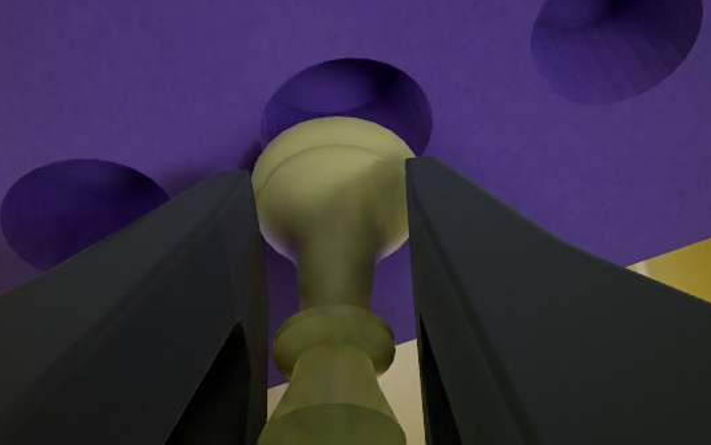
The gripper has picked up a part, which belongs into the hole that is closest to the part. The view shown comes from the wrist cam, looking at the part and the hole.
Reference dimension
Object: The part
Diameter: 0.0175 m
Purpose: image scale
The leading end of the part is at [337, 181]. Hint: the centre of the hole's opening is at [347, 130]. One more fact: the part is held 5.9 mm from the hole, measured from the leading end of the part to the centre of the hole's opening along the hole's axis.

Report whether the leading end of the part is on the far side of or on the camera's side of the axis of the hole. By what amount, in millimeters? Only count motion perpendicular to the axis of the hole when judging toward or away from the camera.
Far side, 1.6 mm
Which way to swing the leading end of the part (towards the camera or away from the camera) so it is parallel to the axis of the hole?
Towards
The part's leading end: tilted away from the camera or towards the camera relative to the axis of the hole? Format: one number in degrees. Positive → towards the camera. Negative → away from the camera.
-2
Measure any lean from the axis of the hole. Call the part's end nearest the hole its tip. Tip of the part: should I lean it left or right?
Left.
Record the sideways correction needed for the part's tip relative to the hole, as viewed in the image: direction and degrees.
Left, 6°
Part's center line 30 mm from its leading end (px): [340, 430]
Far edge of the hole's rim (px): [359, 194]
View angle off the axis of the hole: 38 degrees
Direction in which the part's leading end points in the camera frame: [-0.06, -0.64, 0.76]
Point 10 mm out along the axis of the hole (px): [360, 192]
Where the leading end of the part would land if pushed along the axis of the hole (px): [331, 146]
